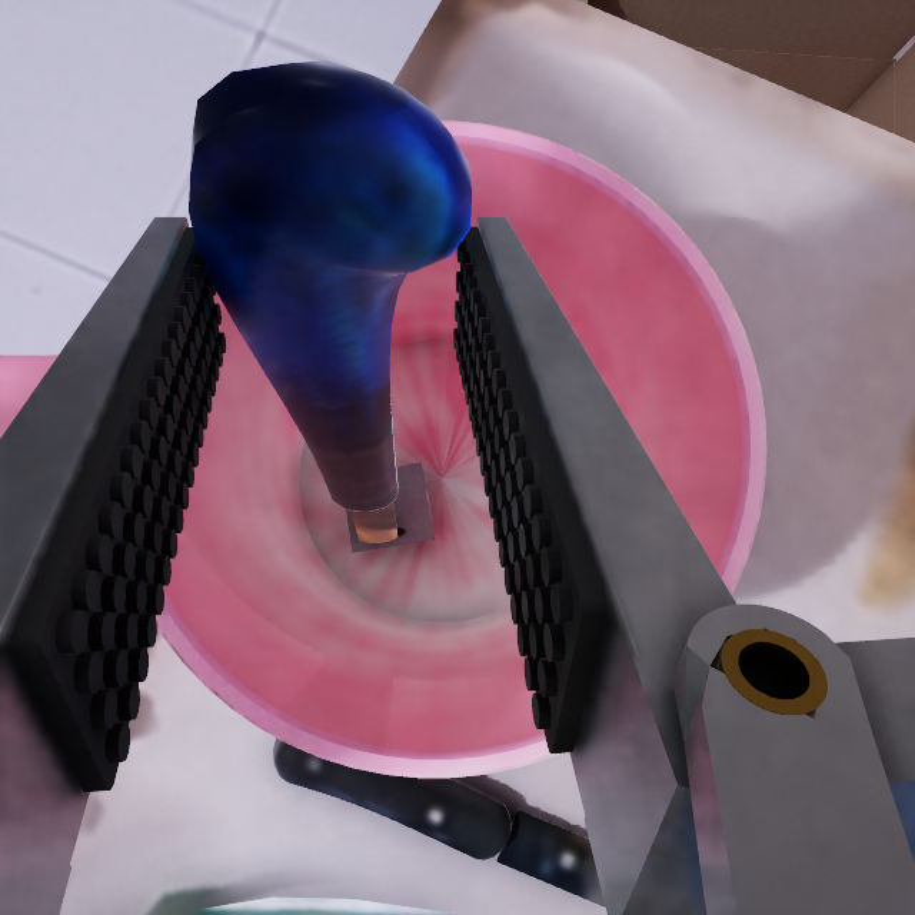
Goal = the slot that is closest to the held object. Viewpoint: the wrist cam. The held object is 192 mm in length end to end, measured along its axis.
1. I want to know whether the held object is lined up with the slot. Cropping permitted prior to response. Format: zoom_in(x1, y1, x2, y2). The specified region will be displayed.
zoom_in(320, 480, 470, 630)
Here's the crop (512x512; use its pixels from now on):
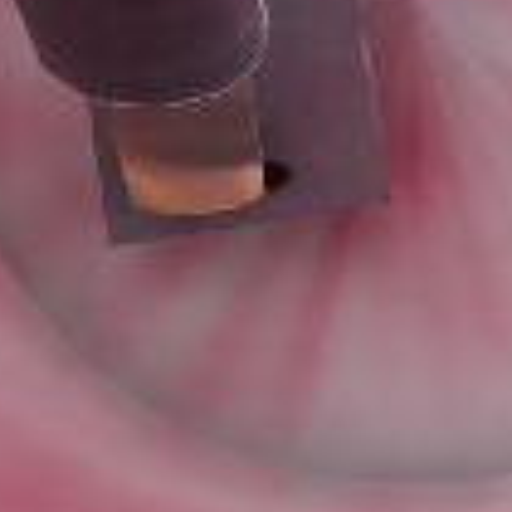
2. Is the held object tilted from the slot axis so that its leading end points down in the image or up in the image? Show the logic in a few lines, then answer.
Leading end at (201, 204)
50 mm back along its center line: (165, 46)
If it were straight, that would be at (146, 209)
The difference has a component of 162.8 px up in the image
At about 12.35 px/mm, that's 162.8 / 12.35 = 13.2 mm
Its rear end leans asin(13.2 / 50) = 15° that way, so its leading end points down in the image
=> Down
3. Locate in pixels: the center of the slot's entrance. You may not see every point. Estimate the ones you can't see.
(222, 178)
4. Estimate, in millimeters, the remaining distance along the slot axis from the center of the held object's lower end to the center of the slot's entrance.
Can't tell exactly when looking along the axis: about 0 to 14 mm. A side view would settle it.
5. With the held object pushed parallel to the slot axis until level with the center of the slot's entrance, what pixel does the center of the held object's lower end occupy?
(209, 204)
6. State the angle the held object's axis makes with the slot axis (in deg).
15 degrees
